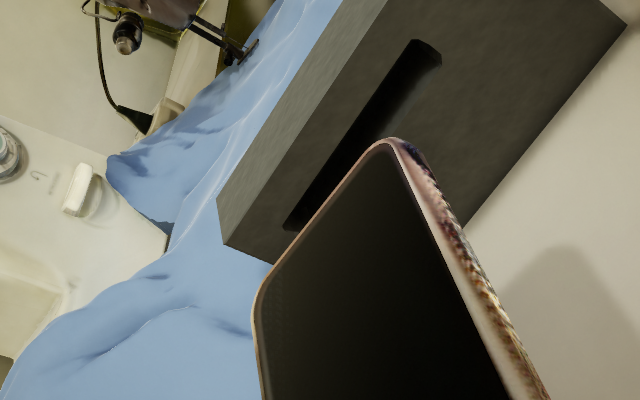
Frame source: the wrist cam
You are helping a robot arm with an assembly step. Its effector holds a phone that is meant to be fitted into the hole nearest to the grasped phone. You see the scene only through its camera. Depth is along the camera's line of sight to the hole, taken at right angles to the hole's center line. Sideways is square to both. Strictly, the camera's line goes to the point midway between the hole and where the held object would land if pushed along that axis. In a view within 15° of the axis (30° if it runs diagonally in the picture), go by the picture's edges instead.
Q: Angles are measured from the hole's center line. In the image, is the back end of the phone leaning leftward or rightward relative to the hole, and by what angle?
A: Leftward, 5°
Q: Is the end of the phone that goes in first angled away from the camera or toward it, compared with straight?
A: toward
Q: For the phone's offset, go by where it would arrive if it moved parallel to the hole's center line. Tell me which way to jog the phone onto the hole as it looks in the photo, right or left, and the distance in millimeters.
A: Right, 22.8 millimeters
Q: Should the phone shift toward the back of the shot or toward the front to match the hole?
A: Toward the front
